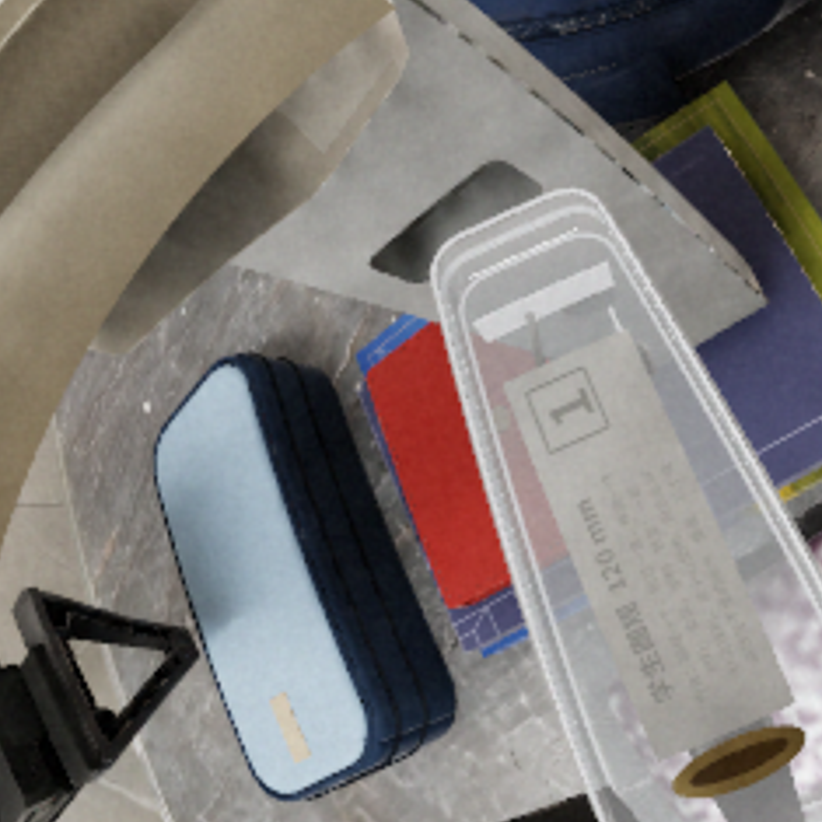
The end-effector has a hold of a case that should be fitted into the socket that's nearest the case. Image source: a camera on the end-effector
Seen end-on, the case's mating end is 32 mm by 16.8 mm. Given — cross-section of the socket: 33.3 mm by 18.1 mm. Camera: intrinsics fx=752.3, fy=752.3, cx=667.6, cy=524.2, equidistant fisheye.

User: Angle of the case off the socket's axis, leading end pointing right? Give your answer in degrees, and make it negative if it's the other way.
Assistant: +1
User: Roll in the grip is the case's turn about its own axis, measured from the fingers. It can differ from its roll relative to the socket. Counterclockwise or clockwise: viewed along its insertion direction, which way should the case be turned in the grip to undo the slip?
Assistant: It should be turned counterclockwise in the grip.
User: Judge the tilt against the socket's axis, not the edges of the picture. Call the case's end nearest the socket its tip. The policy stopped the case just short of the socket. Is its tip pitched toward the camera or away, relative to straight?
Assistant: Its tip is pitched away from the camera.
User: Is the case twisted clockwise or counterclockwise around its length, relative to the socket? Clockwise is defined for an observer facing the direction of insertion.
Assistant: clockwise
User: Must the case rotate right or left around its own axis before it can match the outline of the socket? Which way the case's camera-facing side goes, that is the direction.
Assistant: left
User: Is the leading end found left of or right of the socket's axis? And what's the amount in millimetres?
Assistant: 9.2 mm right
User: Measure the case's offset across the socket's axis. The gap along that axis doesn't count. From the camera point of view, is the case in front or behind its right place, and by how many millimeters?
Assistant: In front, 8.2 mm
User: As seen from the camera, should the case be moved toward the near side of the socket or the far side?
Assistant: far
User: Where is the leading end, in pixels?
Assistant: (513, 230)
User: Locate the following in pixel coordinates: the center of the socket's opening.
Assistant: (455, 226)
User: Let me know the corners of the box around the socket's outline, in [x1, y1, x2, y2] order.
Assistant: [361, 154, 549, 286]
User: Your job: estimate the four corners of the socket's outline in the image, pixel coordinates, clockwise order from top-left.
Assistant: (361, 265), (495, 154), (549, 190), (422, 286)
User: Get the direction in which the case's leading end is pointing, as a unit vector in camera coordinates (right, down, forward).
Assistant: [-0.40, -0.90, 0.18]
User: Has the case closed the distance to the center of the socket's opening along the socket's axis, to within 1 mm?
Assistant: no
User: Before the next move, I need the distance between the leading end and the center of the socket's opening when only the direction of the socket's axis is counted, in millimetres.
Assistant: 11.8
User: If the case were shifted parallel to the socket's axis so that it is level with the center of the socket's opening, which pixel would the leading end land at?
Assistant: (491, 181)
